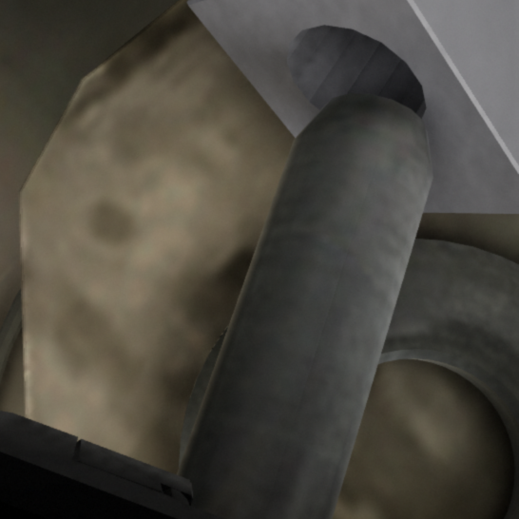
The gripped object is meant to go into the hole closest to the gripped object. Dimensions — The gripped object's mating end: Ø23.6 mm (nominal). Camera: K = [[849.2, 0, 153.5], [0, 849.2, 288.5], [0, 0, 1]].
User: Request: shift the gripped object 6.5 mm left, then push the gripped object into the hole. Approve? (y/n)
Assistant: No. Tilt the gripped object's tail end 13° left, pivoting on its leading end. Then make that move, and guide it straight in.
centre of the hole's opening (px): [353, 83]
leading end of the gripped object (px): [373, 123]
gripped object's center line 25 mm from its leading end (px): [331, 254]
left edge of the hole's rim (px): [288, 44]
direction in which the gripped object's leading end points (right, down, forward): [0.34, -0.90, 0.26]
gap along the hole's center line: 4.7 mm
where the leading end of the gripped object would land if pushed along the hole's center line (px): [386, 103]
